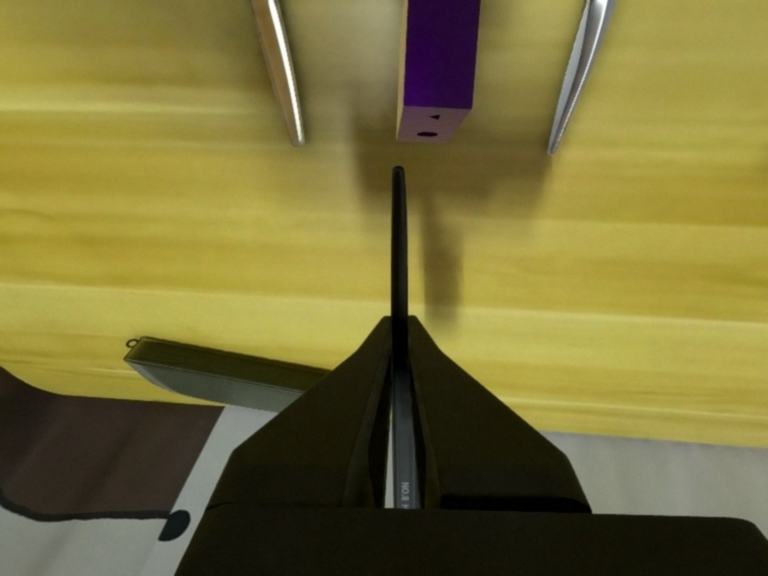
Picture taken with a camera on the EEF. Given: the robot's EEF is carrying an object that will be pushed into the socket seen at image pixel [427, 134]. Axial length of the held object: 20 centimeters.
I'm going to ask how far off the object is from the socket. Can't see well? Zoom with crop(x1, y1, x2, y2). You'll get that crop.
crop(320, 100, 500, 280)
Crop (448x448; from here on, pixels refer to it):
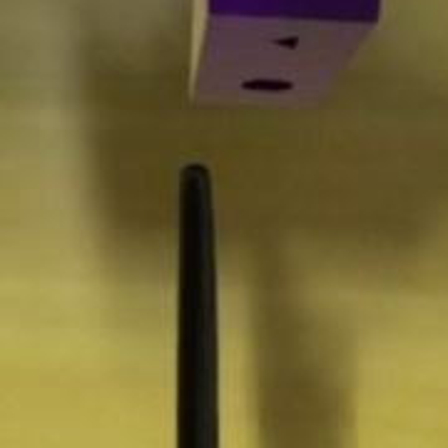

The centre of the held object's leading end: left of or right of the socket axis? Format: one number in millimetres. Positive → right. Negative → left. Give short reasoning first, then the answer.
Leading end at (194, 164), socket at (267, 85)
Gap along the axis ≈ 11.1 mm
Pushed straight in, it lands at (198, 82)
Its miss has a component of 68.9 px left
Scale that way ≈ 7.03 px/mm
Offset = 68.9 / 7.03 = 9.8 mm
So: -9.8

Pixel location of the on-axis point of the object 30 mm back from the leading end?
(197, 372)

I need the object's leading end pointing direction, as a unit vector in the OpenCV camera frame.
[-0.02, -0.99, -0.14]

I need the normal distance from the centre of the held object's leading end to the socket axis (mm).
9.8 mm
